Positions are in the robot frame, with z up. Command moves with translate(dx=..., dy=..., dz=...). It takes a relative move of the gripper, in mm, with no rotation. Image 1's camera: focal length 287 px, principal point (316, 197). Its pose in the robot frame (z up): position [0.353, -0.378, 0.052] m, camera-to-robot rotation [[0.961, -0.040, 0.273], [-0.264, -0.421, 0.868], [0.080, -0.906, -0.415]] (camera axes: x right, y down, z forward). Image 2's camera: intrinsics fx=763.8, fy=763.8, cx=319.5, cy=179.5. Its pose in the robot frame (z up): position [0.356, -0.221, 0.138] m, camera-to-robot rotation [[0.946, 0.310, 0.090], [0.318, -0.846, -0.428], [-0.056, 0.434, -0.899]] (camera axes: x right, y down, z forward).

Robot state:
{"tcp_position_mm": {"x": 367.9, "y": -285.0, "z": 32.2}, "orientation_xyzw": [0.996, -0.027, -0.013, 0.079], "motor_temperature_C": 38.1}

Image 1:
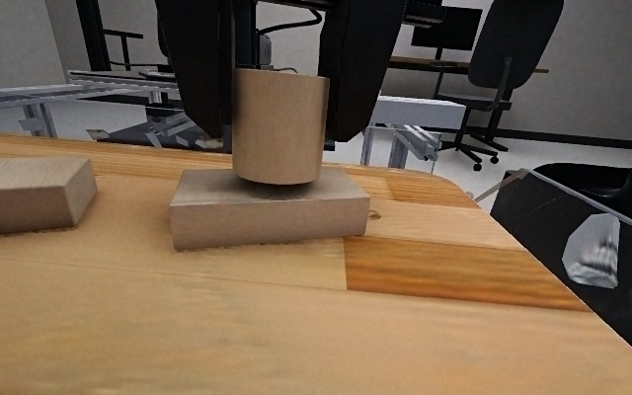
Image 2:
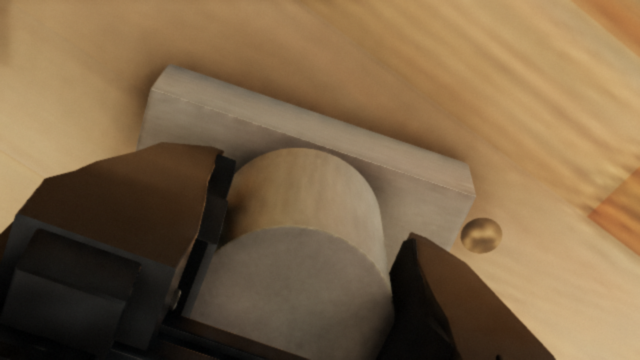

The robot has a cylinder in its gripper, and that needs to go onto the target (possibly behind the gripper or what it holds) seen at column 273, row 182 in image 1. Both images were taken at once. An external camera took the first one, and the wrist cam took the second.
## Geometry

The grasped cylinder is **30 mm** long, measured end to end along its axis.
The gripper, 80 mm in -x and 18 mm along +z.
translate(dx=-80.0, dy=0.0, dz=18.0)

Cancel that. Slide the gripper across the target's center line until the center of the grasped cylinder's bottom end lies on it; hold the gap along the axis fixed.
translate(dx=-1.5, dy=-0.3, dz=0.0)
